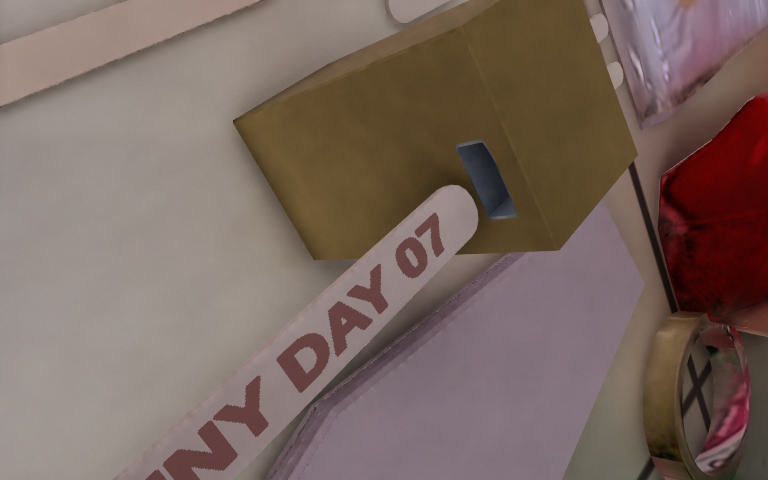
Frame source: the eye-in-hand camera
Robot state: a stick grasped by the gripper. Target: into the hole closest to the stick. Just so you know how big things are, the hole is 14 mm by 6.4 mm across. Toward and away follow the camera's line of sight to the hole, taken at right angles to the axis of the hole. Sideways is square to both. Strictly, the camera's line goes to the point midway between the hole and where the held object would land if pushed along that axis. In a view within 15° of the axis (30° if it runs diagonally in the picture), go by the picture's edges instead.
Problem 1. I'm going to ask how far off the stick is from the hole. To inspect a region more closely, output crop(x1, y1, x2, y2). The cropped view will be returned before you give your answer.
crop(310, 70, 590, 350)
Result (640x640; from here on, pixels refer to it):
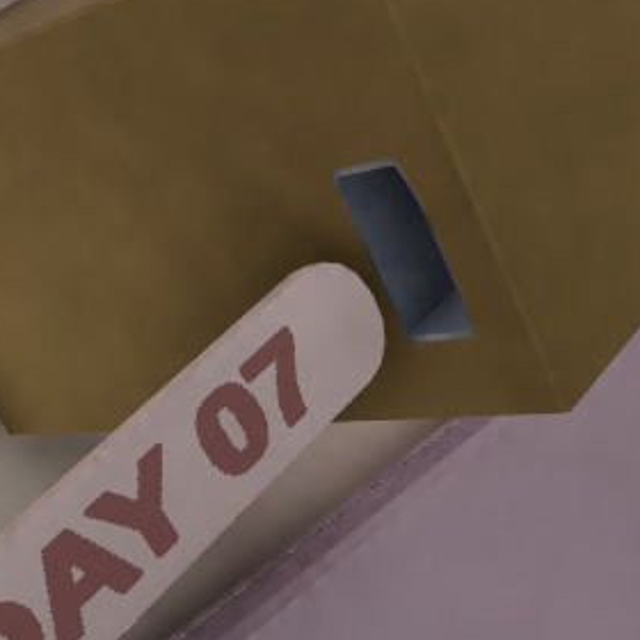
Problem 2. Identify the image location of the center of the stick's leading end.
(363, 296)
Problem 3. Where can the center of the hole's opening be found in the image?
(405, 253)
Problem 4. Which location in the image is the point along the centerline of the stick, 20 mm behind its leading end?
(204, 448)
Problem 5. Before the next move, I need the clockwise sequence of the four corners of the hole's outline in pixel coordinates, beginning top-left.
(335, 177), (400, 163), (475, 330), (409, 336)
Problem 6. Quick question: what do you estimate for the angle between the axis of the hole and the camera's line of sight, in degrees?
46
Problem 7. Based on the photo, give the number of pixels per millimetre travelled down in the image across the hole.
13.5
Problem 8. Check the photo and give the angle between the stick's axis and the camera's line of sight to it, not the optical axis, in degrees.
48
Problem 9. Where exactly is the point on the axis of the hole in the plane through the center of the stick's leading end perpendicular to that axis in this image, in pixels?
(386, 271)
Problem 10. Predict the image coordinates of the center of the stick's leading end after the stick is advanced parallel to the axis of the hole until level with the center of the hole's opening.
(382, 278)
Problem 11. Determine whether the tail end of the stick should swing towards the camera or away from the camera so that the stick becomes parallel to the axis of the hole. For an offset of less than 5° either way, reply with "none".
none
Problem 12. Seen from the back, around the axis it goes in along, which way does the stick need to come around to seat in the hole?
Clockwise
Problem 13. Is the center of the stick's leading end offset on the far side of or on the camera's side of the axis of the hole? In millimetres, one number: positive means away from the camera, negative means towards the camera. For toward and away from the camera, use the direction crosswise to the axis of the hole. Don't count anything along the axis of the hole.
3.6
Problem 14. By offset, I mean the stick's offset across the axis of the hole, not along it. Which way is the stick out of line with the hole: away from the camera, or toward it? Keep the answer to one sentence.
It is out of line away from the camera.
